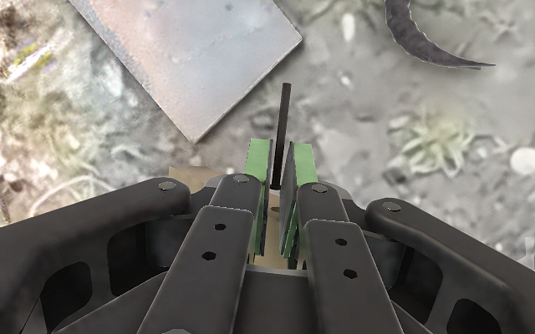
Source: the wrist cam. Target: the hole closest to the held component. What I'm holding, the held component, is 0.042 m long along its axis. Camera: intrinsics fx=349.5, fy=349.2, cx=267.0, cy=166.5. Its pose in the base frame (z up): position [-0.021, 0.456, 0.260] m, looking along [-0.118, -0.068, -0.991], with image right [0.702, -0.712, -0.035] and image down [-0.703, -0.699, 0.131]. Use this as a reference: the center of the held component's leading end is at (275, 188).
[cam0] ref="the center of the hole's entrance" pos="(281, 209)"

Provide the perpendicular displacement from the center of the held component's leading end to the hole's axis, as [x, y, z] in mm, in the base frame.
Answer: [2.5, -3.2, -14.4]
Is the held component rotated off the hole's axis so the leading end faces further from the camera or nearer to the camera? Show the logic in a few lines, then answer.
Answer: If it were straight, the held component would be seen about 79° from end-on
It's seen about 74° from end-on
Its rear end leans 79 - 74 = 5° nearer to the camera, so its leading end points further from the camera
So: further
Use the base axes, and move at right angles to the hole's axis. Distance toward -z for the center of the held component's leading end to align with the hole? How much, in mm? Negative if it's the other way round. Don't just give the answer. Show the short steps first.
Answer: Move to the right ≈ 3.7 mm, along [0.62, -0.78, 0.02]
Move further from the camera ≈ 14.5 mm, along [0.01, -0.02, -1.00]
z: 3.7 × 0.02 + 14.5 × -1.0 = -14.4 mm
So: 14.4
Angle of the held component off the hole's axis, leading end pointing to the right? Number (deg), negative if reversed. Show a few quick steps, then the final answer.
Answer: Leading end at (275, 188)
30 mm back along its center line: (283, 114)
If it were straight, that would be at (283, 114)
The difference has a component of 0.1 px to the right
At about 2.55 px/mm, that's 0.1 / 2.55 = 0.0 mm
Its rear end leans asin(0.0 / 30) = 0° that way
So: 0
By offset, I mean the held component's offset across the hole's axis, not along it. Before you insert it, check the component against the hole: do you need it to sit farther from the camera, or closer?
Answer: Farther
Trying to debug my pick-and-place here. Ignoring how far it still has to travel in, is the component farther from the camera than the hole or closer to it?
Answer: Closer
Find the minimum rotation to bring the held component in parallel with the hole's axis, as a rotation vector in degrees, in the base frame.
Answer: [-3, 4, 0]
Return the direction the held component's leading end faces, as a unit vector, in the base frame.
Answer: [-0.78, -0.62, -0.08]
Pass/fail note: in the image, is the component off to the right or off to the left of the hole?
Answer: Off to the left
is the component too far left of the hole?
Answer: yes
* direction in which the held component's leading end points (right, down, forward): [-0.10, 0.97, 0.21]
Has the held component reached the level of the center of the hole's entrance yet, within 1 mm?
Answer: no
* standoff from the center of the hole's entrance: 12.3 mm
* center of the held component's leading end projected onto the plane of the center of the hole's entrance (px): (271, 217)
